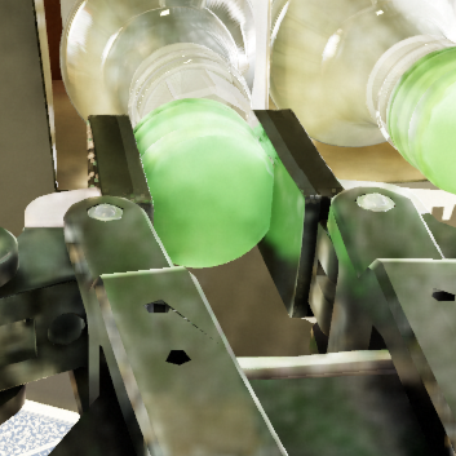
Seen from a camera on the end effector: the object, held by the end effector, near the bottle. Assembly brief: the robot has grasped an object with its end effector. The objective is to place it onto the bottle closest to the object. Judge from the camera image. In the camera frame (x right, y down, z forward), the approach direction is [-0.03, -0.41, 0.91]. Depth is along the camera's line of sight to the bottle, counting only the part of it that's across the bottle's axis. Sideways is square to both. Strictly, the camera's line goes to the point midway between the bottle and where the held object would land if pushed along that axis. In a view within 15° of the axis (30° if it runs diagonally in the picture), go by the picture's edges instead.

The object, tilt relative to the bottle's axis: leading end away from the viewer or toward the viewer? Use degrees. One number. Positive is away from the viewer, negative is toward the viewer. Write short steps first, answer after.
Leading end at (188, 162)
10 mm back along its center line: (198, 185)
If it were straight, that would be at (196, 181)
The difference has a component of 4.8 px away from the viewer
At about 5.35 px/mm, that's 4.8 / 5.35 = 0.9 mm
Its rear end leans asin(0.9 / 10) = 5° that way, so its leading end points toward the viewer
So: -5
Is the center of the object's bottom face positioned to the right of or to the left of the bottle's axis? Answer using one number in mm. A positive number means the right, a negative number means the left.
-4.6
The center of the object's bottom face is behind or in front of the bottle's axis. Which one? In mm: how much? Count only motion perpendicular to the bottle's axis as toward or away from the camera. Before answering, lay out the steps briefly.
Leading end at (188, 162), bottle at (205, 139)
Gap along the axis ≈ 2.8 mm
Pushed straight on, it lands at (186, 157)
Its miss has a component of 7.0 px away from the viewer
Scale that way ≈ 5.08 px/mm
Offset = 7.0 / 5.08 = 1.4 mm
So: Behind, 1.4 mm
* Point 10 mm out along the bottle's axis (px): (215, 157)
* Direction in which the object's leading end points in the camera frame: [-0.06, -0.49, 0.87]
